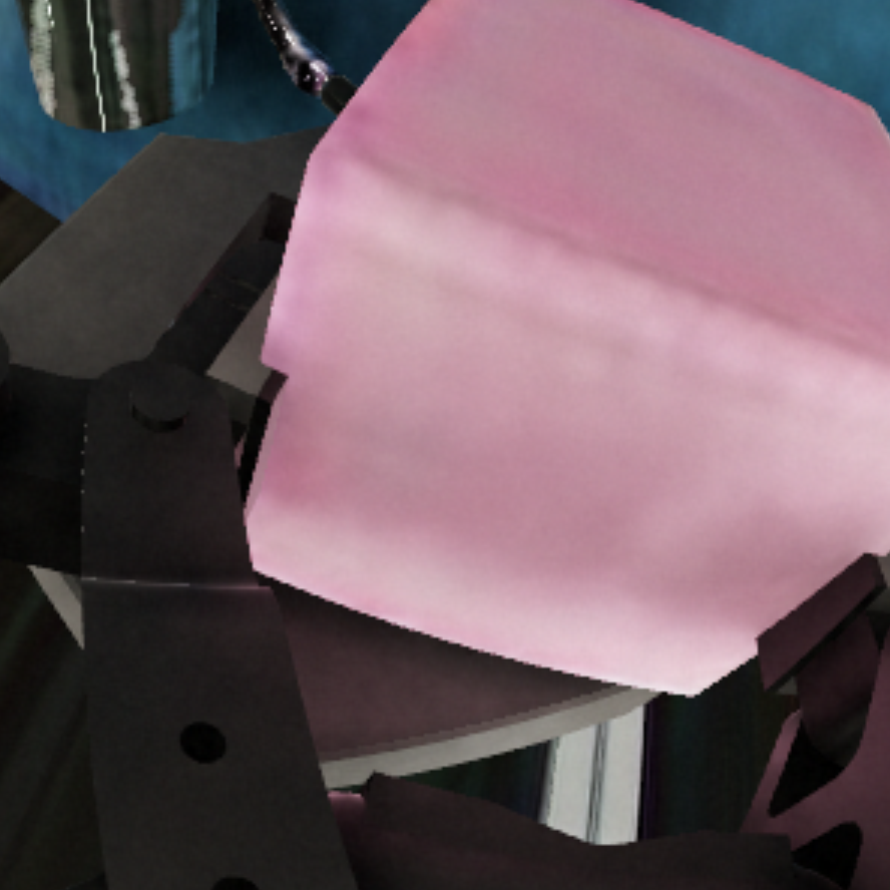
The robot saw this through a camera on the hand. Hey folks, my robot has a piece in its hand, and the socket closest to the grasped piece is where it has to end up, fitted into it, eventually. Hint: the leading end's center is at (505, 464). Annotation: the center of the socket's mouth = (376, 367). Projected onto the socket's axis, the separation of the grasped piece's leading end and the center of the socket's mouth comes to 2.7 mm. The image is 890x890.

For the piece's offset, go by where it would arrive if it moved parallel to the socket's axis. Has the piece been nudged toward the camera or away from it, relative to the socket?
Toward it

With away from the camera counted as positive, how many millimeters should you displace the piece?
9 mm

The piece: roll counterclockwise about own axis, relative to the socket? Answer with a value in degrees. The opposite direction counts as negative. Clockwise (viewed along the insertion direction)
1

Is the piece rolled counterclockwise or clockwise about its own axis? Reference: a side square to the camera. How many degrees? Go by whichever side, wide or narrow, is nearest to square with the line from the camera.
17° counterclockwise

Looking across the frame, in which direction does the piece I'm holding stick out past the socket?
To the right.

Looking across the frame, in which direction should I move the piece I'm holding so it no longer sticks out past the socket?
To the left.

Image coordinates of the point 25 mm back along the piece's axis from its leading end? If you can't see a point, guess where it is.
(564, 370)

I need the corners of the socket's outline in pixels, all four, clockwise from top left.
(270, 190), (578, 315), (537, 602), (98, 423)

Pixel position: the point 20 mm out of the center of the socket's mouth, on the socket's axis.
(406, 289)

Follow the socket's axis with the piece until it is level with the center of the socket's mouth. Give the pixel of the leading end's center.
(499, 472)

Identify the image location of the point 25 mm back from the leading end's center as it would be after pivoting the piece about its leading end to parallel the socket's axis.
(565, 370)

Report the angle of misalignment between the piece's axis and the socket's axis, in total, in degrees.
0
